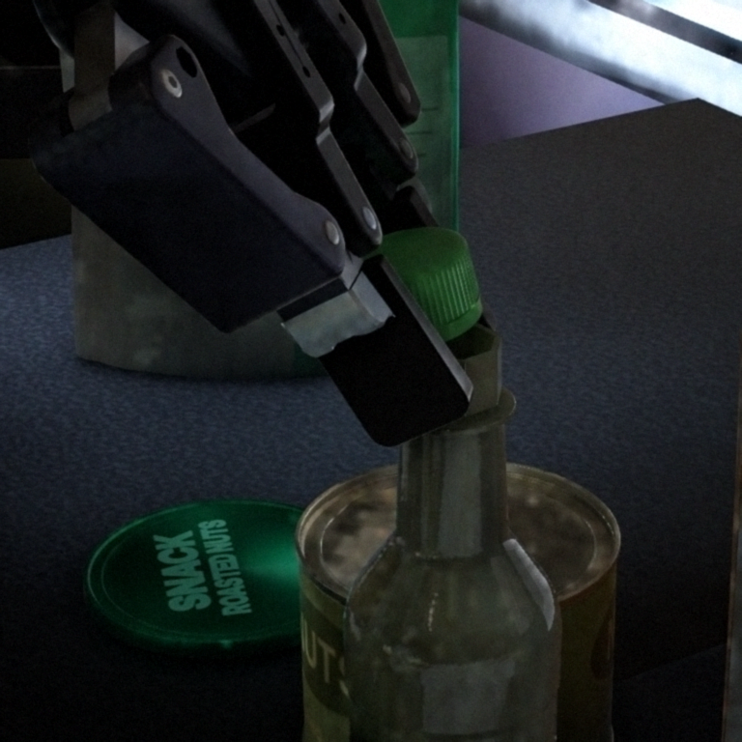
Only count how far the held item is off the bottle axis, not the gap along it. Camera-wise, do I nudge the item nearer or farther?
nearer
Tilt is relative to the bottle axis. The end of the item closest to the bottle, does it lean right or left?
It leans right.
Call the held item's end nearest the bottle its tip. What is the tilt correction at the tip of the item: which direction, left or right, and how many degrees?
Left, 12°
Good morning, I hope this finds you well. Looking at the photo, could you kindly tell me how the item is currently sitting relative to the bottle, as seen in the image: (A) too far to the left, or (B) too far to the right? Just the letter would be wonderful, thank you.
A
